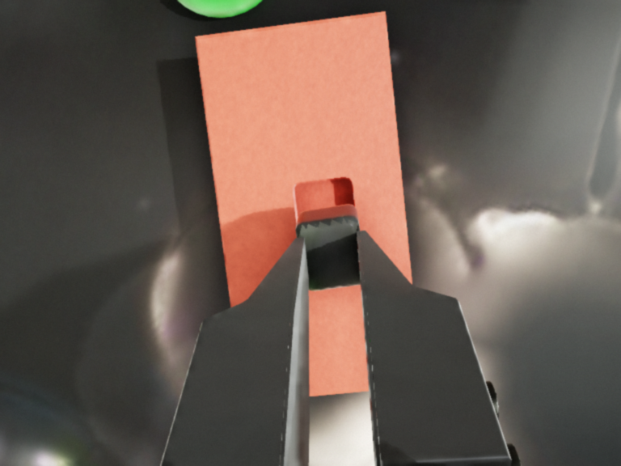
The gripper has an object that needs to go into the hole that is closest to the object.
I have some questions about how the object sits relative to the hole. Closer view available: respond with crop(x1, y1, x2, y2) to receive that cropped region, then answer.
crop(240, 140, 440, 340)
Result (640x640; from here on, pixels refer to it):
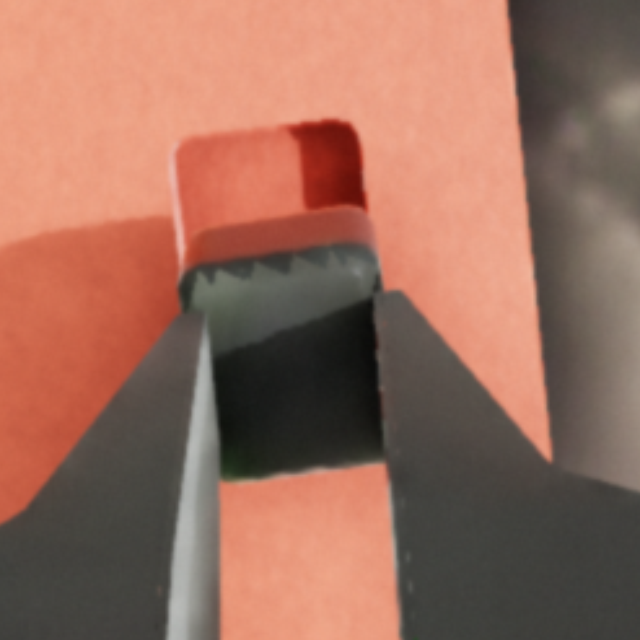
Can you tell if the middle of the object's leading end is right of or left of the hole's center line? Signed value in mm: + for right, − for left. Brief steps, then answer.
Leading end at x=293, y=313, hole at x=273, y=237
Gap along the axis ≈ 15.9 mm
Pushed straight in, it lands at x=295, y=287
Its miss has a component of 22.2 px right
Scale that way ≈ 13.78 px/mm
Offset = 22.2 / 13.78 = 1.6 mm
Answer: +1.6
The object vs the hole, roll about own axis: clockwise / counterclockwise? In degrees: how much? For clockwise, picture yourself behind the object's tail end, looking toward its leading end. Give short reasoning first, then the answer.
Across its leading end, its midline runs from x=201, y=327 to x=385, y=300
Matched to the hole, that would run from x=201, y=323 to x=385, y=303
So it's rolled about 3° counterclockwise
Answer: Counterclockwise, 3°
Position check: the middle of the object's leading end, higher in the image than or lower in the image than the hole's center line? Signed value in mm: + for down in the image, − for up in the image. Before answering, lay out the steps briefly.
Leading end at x=293, y=313, hole at x=273, y=237
Gap along the axis ≈ 15.9 mm
Pushed straight in, it lands at x=295, y=287
Its miss has a component of 49.7 px down in the image
Scale that way ≈ 13.71 px/mm
Offset = 49.7 / 13.71 = 3.6 mm
Answer: +3.6
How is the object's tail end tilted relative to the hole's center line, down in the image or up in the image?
Down
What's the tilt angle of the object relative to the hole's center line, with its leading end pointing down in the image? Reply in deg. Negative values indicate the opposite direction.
-12
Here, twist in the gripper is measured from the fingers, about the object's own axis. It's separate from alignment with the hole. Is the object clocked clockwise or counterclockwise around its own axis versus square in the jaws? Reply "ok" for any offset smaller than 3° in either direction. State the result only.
Counterclockwise
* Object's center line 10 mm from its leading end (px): x=292, y=368
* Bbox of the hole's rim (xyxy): [164, 116, 381, 356]
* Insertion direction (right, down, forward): [0.05, -0.11, 0.99]
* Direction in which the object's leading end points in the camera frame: [0.04, -0.31, 0.95]
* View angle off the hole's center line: 5°
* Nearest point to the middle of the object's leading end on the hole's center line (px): x=268, y=257
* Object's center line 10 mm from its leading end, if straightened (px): x=291, y=334
